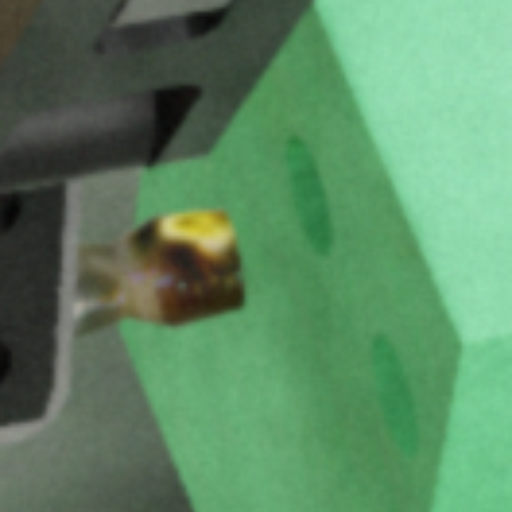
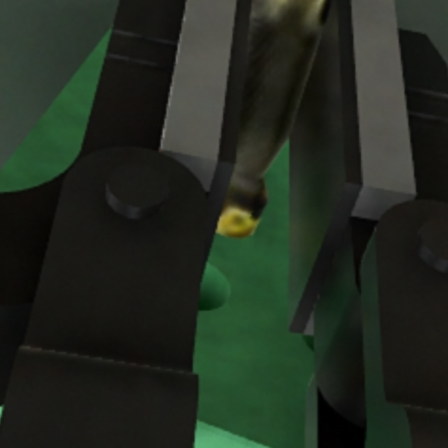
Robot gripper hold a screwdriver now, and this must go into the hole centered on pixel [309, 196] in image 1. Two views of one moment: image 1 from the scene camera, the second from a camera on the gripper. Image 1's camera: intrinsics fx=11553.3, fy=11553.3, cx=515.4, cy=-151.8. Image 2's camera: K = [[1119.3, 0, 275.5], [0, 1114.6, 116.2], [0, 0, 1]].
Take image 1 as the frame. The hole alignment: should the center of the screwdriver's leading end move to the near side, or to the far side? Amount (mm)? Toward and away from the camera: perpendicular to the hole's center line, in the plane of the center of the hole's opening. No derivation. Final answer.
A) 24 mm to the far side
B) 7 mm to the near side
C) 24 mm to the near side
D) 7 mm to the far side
B
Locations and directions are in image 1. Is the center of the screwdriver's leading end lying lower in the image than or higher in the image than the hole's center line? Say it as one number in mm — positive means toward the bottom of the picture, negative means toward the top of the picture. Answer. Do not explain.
+4
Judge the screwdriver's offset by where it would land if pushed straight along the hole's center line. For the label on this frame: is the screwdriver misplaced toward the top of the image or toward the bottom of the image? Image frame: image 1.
Bottom
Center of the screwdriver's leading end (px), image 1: [239, 257]
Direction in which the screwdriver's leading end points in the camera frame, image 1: [0.93, -0.17, 0.32]
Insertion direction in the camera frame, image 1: [0.93, -0.20, 0.30]
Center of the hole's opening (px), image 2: [190, 282]
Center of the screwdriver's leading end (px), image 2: [223, 220]
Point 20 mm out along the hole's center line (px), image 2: [220, 171]
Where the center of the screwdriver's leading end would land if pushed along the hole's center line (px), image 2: [216, 245]
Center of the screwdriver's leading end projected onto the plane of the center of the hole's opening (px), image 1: [295, 244]
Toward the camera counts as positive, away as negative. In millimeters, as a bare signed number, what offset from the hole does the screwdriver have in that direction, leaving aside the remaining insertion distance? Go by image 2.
-8
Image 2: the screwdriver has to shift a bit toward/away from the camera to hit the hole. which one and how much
toward, 8 mm
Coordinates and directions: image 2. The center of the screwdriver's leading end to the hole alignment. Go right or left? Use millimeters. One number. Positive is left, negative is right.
+2
